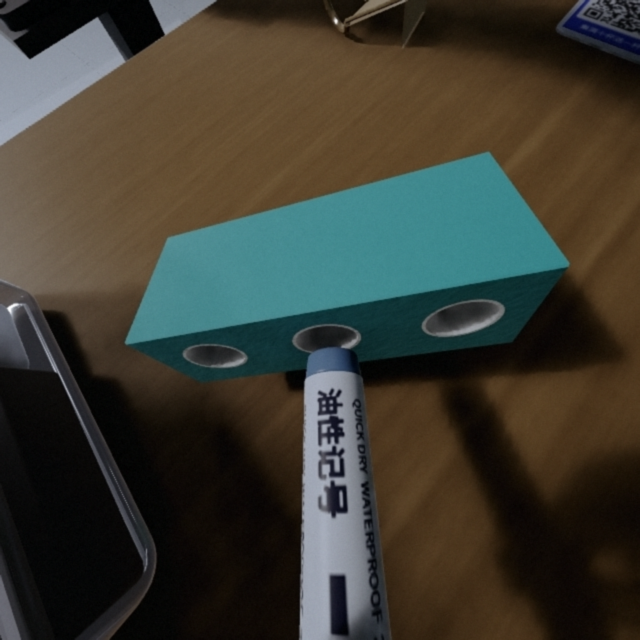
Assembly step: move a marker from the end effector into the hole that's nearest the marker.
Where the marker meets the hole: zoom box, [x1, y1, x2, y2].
[120, 270, 450, 600]
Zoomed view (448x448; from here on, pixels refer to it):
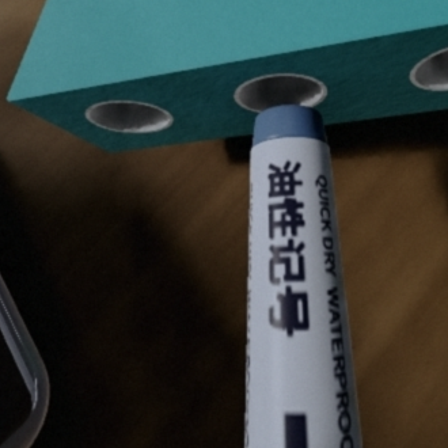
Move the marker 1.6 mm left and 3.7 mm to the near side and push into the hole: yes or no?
Yes. It's already straight, so go ahead.
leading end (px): (288, 116)
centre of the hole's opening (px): (280, 95)
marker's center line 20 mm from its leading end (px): (292, 208)
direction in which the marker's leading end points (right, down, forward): [-0.02, -0.84, 0.54]
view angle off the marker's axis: 65 degrees
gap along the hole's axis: 3.7 mm
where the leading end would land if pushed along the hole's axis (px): (287, 102)
